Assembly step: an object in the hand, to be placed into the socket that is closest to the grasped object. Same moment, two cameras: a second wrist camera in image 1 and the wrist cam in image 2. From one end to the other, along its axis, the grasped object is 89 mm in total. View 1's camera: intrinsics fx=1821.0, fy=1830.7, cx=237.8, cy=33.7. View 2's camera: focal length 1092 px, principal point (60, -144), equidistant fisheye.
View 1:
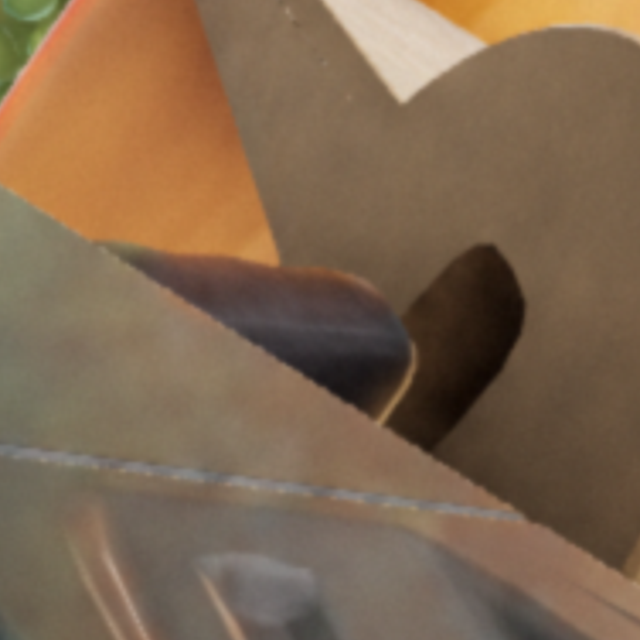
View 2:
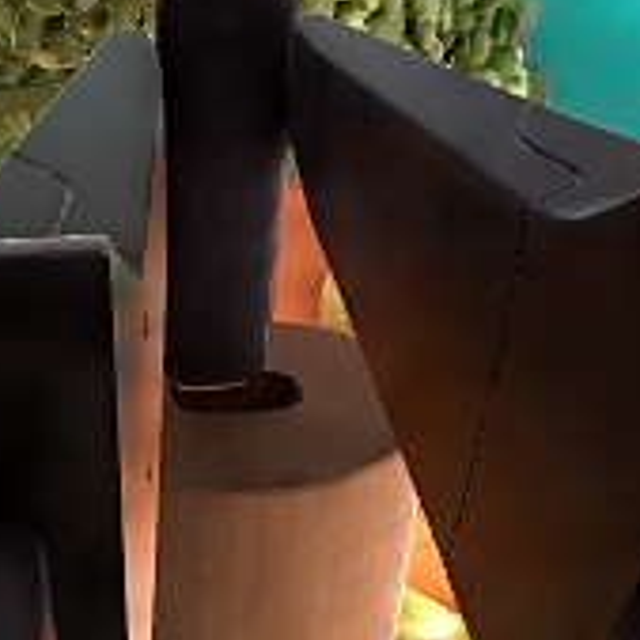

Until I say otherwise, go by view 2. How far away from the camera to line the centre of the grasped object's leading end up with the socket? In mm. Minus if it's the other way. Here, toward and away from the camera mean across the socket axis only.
0.6
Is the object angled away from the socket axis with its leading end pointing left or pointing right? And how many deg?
left, 1 degree
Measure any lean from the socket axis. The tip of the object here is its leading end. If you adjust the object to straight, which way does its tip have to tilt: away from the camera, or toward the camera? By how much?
Toward the camera, 24 degrees
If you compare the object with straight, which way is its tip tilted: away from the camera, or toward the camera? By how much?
Away from the camera, 24 degrees
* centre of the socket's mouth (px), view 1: (430, 365)
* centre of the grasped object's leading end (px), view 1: (368, 386)
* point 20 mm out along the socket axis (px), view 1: (176, 233)
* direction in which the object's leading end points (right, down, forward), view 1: [0.68, 0.18, 0.71]
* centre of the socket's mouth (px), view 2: (236, 392)
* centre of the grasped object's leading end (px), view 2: (211, 376)
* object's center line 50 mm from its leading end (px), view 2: (225, 54)
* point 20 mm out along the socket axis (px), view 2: (242, 249)
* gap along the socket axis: 2.5 mm
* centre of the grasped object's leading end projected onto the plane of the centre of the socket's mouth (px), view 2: (210, 393)
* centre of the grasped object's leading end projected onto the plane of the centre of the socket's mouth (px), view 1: (398, 401)
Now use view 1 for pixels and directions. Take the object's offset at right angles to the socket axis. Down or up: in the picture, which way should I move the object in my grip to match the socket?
up
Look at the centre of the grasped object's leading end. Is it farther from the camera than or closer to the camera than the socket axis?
farther
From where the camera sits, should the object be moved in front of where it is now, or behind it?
in front
